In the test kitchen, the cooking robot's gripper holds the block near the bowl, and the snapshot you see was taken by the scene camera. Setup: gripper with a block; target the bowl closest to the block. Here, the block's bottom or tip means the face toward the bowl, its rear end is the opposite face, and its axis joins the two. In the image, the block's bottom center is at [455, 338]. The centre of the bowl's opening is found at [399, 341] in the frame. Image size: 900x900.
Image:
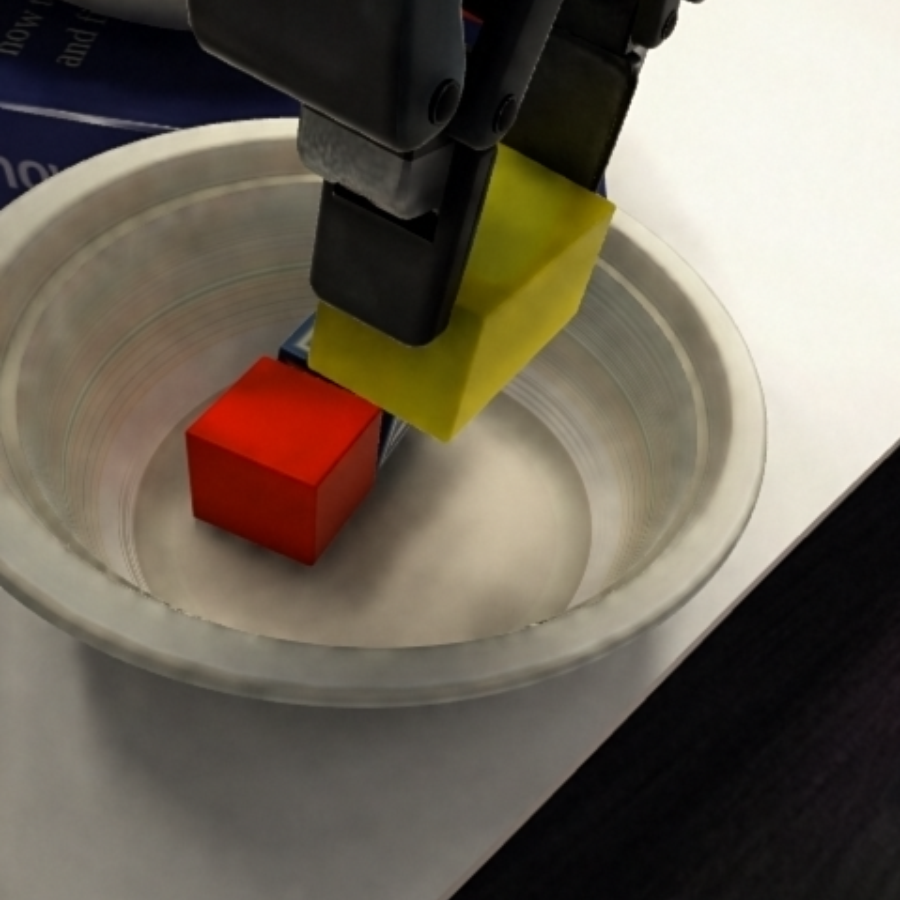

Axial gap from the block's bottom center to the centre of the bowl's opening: 5 mm
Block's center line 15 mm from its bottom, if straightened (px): [465, 279]
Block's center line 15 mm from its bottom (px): [473, 277]

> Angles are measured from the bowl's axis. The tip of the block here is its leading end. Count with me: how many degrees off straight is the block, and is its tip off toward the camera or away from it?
4 degrees, toward the camera.

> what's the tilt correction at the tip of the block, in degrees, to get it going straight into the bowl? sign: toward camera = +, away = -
-4°
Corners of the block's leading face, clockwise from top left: [304, 367], [463, 251], [576, 314], [446, 446]

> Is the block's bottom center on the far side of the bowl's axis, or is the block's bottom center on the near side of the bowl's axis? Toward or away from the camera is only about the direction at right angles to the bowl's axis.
Near side

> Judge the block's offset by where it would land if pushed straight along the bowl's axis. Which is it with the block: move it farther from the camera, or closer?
Move it farther from the camera, 2 mm.

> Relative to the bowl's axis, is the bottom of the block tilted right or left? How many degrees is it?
Left, 5 degrees

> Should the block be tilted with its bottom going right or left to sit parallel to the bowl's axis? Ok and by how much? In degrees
Right, 5 degrees
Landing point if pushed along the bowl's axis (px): [452, 357]

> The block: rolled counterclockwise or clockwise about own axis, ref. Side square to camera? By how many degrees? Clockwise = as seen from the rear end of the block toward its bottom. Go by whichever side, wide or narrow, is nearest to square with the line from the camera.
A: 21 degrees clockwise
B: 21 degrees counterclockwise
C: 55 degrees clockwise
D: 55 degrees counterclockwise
A

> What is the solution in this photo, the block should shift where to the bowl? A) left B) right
A
